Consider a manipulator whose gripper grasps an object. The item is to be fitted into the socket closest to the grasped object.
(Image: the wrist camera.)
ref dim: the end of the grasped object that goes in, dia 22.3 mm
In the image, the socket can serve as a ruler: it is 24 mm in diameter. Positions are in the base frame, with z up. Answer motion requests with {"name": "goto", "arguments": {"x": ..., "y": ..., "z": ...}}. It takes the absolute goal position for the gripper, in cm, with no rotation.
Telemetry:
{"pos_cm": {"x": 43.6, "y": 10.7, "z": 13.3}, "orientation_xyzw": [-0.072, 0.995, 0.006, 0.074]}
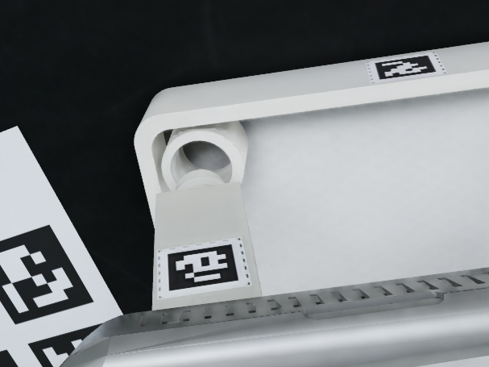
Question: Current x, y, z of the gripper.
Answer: {"x": 43.6, "y": 10.7, "z": 13.3}
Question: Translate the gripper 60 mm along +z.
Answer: {"name": "goto", "arguments": {"x": 43.6, "y": 10.7, "z": 19.3}}
